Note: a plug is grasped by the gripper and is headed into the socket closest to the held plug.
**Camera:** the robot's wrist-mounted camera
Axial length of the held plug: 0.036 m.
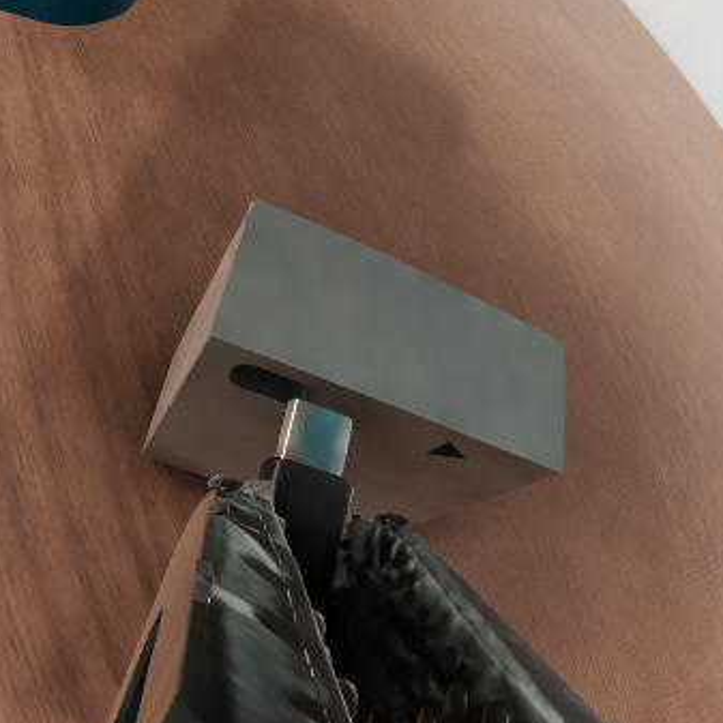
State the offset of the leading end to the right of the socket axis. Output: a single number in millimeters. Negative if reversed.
6.3
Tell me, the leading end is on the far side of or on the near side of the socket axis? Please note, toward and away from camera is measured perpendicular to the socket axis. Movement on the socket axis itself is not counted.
Near side
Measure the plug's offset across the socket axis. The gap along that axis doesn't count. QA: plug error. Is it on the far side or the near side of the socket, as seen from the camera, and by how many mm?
Near side, 3.4 mm
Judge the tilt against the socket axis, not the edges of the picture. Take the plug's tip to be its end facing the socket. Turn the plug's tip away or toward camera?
away
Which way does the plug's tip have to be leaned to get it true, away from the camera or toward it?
Away
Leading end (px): (321, 410)
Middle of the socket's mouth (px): (274, 386)
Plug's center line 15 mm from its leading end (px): (293, 531)
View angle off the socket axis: 64°
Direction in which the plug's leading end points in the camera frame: [0.24, -0.89, 0.38]
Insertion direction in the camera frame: [0.23, -0.88, 0.42]
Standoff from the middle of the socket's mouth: 3.4 mm
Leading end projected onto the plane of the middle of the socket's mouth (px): (326, 386)
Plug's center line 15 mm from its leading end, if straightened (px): (294, 530)
